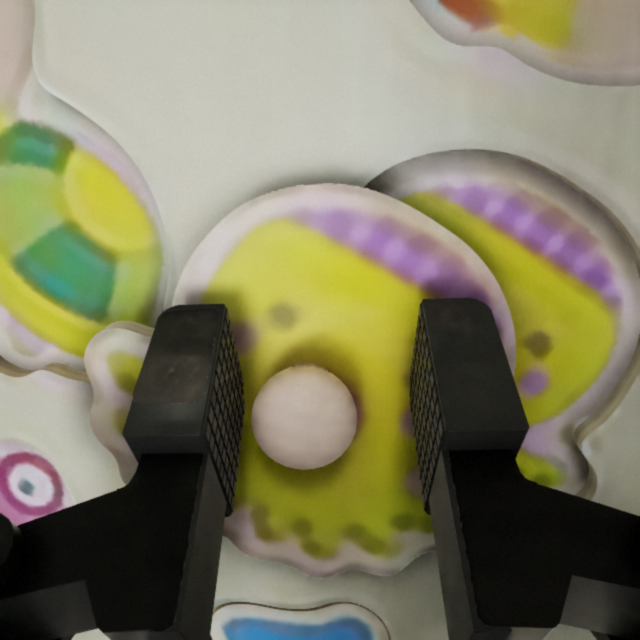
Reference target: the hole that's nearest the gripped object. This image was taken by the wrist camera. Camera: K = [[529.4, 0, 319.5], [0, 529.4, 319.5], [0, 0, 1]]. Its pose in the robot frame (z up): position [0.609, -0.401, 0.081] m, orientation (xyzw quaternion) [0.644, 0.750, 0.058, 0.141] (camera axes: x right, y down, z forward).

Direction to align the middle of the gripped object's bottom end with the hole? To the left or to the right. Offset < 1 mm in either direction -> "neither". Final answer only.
right

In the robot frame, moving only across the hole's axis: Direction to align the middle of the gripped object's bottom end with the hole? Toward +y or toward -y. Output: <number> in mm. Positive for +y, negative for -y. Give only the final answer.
18

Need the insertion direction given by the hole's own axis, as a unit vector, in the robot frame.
[0.00, 0.00, -1.00]

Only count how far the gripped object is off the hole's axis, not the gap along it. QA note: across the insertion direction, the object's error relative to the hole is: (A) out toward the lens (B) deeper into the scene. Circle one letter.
B

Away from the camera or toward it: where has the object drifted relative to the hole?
Away from it

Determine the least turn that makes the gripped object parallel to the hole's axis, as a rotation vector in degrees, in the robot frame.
[7, 1, 0]

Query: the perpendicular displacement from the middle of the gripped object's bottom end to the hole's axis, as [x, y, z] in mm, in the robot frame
[-6.1, 17.9, 0.0]
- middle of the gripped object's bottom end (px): [306, 401]
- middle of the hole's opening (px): [436, 370]
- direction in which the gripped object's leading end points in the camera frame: [0.01, -0.28, 0.96]
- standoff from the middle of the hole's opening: 5 mm
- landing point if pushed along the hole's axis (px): [312, 387]
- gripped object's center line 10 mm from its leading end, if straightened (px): [294, 433]
